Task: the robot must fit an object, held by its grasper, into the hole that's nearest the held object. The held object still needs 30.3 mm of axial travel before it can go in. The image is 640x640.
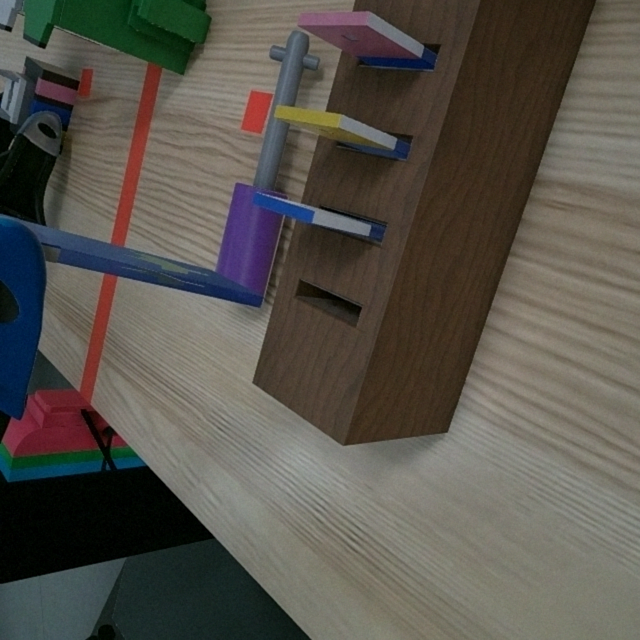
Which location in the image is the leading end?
x=234, y=288
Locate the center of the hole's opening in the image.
x=325, y=300
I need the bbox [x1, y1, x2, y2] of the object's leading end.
[207, 269, 264, 308]
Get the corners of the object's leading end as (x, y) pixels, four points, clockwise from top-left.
x=211, y=269, x=264, y=296, x=260, y=308, x=207, y=280
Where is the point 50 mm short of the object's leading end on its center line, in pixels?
x=54, y=244
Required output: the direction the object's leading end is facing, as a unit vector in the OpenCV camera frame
[0.67, 0.15, 0.72]
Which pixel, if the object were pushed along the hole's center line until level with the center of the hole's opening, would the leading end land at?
x=314, y=297
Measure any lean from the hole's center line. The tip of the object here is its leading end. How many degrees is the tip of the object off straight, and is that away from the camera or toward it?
2°, away from the camera
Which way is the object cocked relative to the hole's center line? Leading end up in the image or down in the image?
Down
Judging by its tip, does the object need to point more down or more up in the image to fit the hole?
up
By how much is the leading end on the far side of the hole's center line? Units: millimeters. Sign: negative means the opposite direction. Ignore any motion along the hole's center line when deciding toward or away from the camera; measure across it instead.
+5
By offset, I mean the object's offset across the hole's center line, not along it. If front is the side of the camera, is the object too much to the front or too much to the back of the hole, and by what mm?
Too much to the back, 5 mm.
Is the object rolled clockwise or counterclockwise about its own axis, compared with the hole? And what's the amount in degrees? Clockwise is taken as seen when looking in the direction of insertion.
0°
